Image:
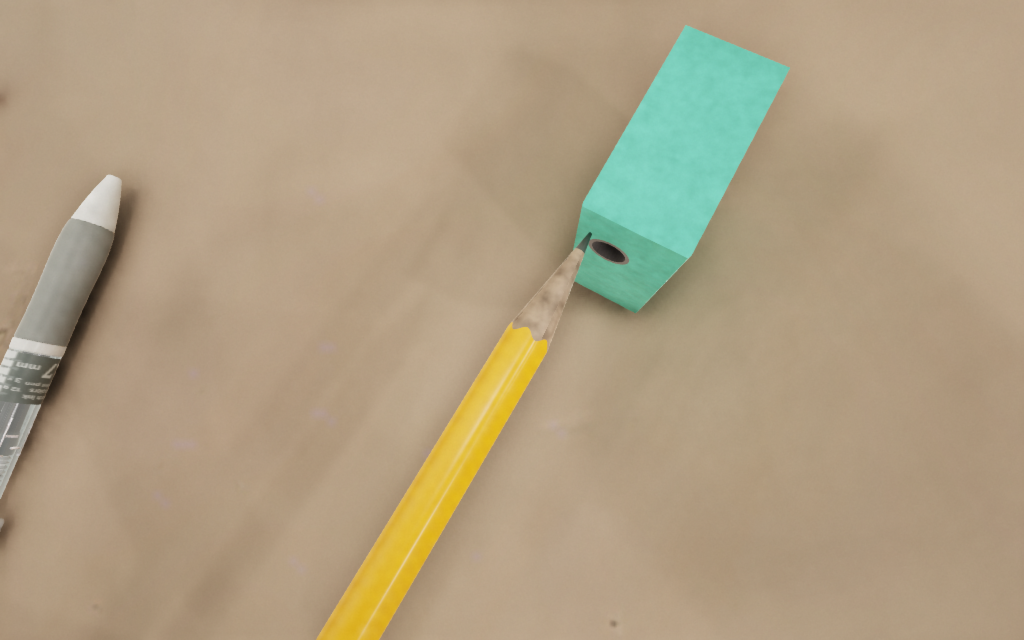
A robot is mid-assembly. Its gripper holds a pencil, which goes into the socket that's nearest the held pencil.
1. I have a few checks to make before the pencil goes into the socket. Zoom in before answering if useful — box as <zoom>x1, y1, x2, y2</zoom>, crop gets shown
<zoom>430, 150, 710, 430</zoom>
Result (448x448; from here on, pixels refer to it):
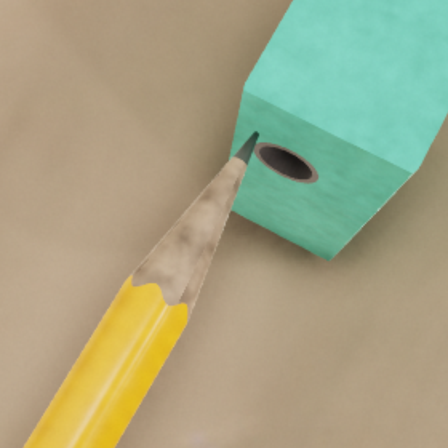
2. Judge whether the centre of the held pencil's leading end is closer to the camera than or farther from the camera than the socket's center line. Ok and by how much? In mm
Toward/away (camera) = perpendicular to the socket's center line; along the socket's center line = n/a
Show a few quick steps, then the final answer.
Leading end at (257, 132), socket at (285, 163)
Gap along the axis ≈ 0.8 mm
Pushed straight in, it lands at (261, 125)
Its miss has a component of 21.8 px closer to the camera
Scale that way ≈ 3.71 px/mm
Offset = 21.8 / 3.71 = 5.9 mm
Answer: 5.9 mm closer
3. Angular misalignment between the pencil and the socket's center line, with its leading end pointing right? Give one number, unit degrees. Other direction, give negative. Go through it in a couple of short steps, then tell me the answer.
Leading end at (257, 132)
30 mm back along its center line: (103, 389)
If it were straight, that would be at (108, 393)
The difference has a component of 5.8 px left
At about 10.64 px/mm, that's 5.8 / 10.64 = 0.5 mm
Its rear end leans asin(0.5 / 30) = 1° that way, so its leading end points right
Answer: 1
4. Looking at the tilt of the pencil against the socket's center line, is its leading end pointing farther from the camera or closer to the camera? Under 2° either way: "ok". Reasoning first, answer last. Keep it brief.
If it were straight, the pencil would be seen about 68° from end-on
It's seen about 64° from end-on
Its rear end leans 68 - 64 = 4° closer to the camera, so its leading end points farther from the camera
Answer: farther
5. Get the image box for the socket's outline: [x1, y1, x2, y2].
[259, 146, 312, 179]
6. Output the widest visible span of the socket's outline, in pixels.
59
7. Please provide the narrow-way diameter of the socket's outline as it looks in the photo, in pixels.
22
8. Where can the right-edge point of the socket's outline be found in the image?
(311, 177)
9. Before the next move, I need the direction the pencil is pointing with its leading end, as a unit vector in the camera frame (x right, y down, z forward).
[0.51, -0.84, 0.20]
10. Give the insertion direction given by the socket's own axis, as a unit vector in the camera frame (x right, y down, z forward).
[0.50, -0.86, 0.14]
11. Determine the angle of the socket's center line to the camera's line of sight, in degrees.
69
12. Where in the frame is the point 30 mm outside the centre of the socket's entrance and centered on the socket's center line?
(149, 406)
